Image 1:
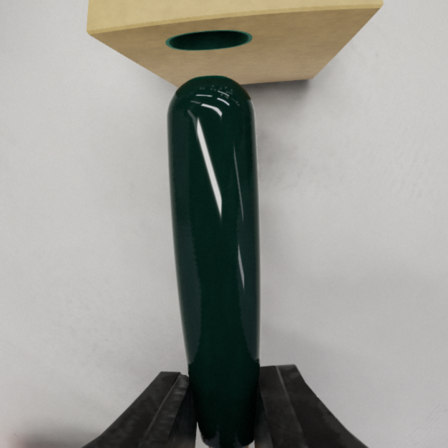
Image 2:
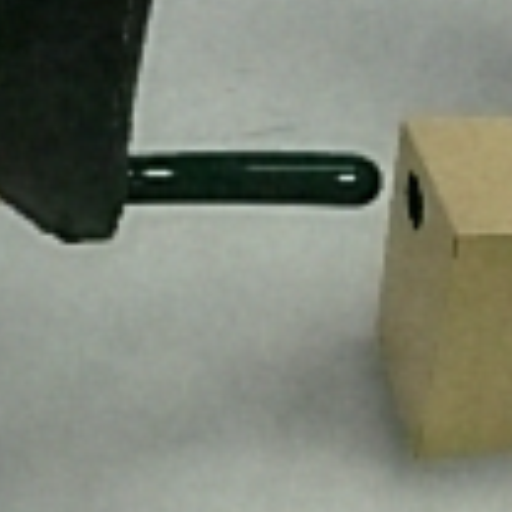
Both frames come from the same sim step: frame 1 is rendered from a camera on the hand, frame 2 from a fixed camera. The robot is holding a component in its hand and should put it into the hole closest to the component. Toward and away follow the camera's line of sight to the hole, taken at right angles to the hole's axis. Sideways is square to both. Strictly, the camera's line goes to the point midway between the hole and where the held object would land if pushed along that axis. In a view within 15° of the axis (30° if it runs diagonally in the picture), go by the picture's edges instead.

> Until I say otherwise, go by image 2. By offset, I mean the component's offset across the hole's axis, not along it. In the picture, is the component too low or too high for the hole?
It's too high in the picture.
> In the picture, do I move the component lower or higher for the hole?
Move it lower in the picture.
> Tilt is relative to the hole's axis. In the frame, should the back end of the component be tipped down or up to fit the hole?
down
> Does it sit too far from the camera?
No.
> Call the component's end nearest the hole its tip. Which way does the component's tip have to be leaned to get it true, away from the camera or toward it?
Toward
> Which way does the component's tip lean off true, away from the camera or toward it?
Away
